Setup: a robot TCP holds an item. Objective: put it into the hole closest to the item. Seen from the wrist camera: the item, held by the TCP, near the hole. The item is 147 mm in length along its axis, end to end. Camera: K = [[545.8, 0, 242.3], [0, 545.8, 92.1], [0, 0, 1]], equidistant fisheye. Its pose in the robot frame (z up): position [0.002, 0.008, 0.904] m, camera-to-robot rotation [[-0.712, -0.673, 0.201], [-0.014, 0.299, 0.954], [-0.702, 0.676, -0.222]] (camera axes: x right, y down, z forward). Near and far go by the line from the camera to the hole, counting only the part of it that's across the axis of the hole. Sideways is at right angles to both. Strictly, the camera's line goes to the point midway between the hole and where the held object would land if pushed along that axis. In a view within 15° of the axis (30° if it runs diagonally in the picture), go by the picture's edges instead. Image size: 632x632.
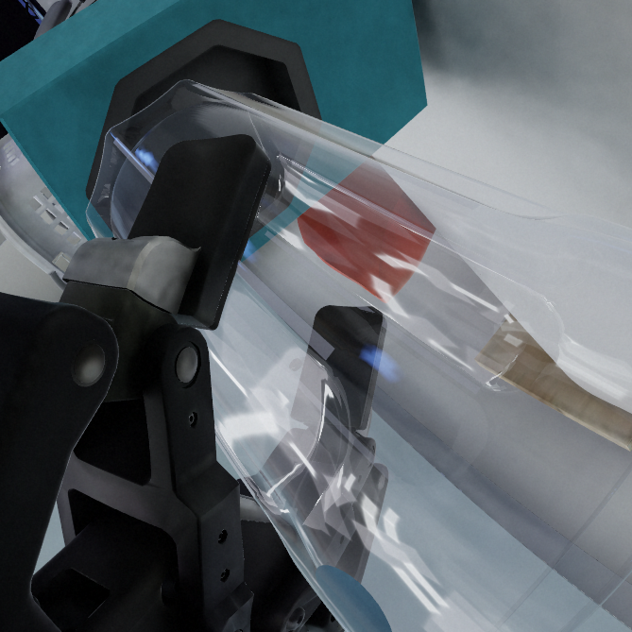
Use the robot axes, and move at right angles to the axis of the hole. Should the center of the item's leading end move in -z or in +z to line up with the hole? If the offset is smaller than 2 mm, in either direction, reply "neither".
-z
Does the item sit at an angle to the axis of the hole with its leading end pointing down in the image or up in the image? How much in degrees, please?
1° down
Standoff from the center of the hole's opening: 0.3 cm
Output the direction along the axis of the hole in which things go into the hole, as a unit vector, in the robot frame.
[0.77, 0.64, 0.00]
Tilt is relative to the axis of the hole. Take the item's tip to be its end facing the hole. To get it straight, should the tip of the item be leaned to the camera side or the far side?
Lean it 2° to the camera side.
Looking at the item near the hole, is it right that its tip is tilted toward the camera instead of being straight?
No
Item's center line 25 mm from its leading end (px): [230, 219]
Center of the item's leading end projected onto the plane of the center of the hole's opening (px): [183, 177]
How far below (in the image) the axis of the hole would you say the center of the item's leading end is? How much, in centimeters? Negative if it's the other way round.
1.3
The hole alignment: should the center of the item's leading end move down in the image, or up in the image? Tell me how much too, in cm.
1.3 cm up
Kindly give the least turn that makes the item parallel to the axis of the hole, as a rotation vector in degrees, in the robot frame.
[-1, 1, -2]
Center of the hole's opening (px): [217, 154]
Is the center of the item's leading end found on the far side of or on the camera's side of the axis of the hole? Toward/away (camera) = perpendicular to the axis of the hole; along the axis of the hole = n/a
Camera's side
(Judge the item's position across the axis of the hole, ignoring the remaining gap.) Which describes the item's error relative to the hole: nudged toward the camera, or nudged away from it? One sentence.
It's nudged toward the camera.
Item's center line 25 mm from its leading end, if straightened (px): [230, 221]
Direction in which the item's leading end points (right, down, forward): [-0.55, -0.29, 0.78]
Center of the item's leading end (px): [187, 182]
